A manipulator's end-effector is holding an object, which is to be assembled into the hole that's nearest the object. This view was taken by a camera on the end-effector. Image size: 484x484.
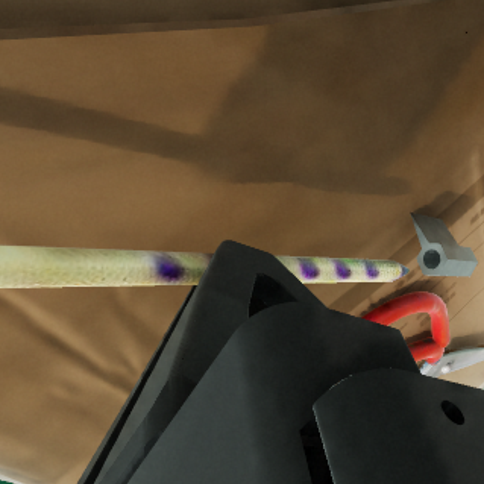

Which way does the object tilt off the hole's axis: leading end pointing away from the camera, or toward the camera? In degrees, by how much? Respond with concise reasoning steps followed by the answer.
Leading end at [407, 270]
50 mm back along its center line: [316, 269]
If it were straight, that would be at [324, 267]
The difference has a component of 7.9 px away from the camera
At about 2.77 px/mm, that's 7.9 / 2.77 = 2.9 mm
Its back end leans asin(2.9 / 50) = 3° that way, so its leading end points toward the camera
Answer: toward, 3°
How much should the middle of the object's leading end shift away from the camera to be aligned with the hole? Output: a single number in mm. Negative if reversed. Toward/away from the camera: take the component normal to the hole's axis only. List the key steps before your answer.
Leading end at [407, 270], hole at [431, 259]
Gap along the axis ≈ 28.3 mm
Pushed straight in, it lands at [441, 272]
Its miss has a component of 10.2 px toward the camera
Scale that way ≈ 2.19 px/mm
Offset = 10.2 / 2.19 = 4.7 mm
Answer: +4.7
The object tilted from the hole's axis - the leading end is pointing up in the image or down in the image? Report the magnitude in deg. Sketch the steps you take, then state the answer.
Leading end at [407, 270]
50 mm back along its center line: [316, 269]
If it were straight, that would be at [324, 267]
The difference has a component of 3.4 px down in the image
At about 3.58 px/mm, that's 3.4 / 3.58 = 0.9 mm
Its back end leans asin(0.9 / 50) = 1° that way, so its leading end points up in the image
Answer: up, 1°
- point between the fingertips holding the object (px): [236, 264]
